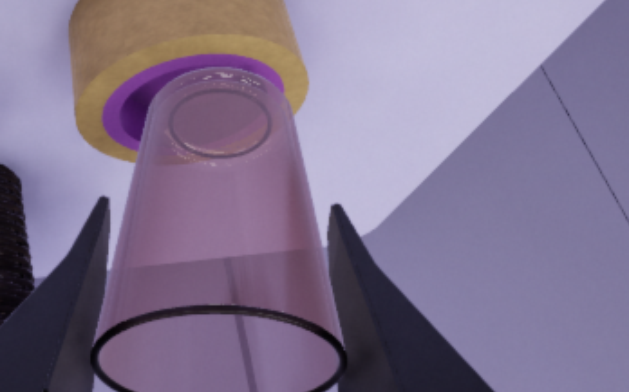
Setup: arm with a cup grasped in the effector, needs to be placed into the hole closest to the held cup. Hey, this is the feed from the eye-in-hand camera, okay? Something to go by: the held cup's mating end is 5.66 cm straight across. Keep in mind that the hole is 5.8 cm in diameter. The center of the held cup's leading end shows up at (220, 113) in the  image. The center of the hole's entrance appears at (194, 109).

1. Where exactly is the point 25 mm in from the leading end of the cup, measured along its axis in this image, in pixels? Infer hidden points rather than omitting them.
(219, 166)
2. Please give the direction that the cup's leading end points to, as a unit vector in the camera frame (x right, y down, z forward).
[0.02, -0.71, 0.70]
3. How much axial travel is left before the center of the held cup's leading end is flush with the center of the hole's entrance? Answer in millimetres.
7.3 mm
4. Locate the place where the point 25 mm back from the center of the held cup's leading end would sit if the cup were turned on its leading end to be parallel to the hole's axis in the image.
(233, 173)
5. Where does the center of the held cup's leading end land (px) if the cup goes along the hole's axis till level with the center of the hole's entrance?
(216, 97)
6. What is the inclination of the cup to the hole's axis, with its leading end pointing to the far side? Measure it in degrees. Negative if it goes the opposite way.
13
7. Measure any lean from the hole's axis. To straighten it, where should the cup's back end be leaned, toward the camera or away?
It should be leaned away from the camera.
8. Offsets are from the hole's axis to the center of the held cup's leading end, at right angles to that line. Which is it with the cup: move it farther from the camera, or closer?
Move it farther from the camera, 5.6 mm.
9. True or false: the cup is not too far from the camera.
True
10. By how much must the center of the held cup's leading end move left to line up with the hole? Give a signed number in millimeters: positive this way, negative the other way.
9.2
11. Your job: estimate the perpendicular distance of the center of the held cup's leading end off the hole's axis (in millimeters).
10.8
